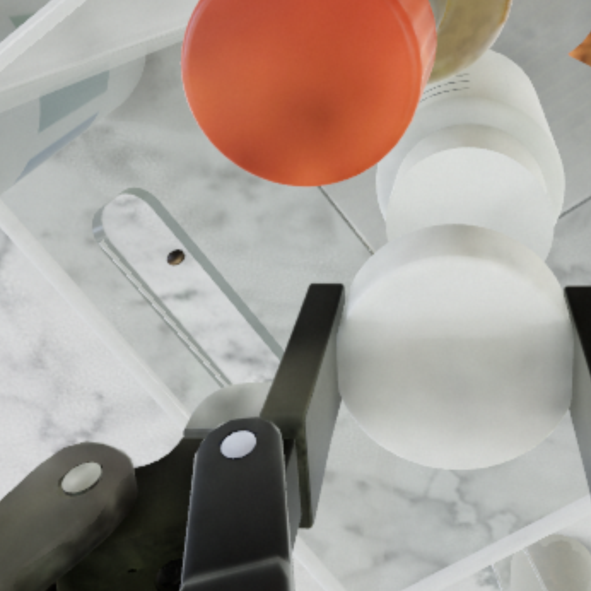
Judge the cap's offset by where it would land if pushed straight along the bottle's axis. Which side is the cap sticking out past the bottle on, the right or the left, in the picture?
left
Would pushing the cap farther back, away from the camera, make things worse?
Yes
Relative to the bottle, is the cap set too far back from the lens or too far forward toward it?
Too far back from the lens, 10.2 mm.
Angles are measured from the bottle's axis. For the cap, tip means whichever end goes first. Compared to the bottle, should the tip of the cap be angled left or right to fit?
Right.
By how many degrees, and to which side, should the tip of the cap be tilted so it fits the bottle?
2° to the right
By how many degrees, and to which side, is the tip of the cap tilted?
2° to the left
